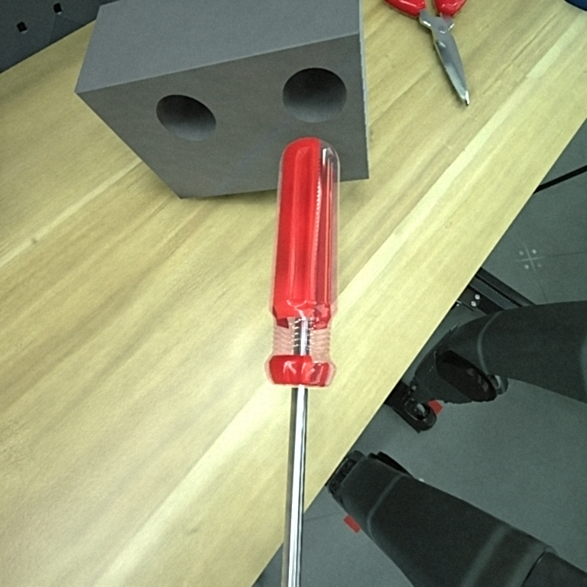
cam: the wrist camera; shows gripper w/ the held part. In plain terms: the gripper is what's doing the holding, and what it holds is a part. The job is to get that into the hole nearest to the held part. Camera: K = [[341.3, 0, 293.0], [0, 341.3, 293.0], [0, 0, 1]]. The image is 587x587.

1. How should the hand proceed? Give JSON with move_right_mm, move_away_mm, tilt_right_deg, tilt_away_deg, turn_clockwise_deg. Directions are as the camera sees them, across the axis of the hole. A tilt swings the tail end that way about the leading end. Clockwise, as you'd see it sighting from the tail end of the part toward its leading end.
{"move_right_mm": 0.8, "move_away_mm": -7.3, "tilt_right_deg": 0, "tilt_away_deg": 0, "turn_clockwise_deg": 0}
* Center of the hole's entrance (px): (314, 97)
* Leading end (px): (310, 152)
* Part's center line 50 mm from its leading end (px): (304, 277)
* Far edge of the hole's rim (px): (313, 122)
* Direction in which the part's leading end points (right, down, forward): [0.05, -0.95, 0.30]
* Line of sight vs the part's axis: 50°
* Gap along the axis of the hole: 1.9 cm
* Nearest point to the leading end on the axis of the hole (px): (312, 138)
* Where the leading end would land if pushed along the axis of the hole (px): (311, 113)
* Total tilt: 0°
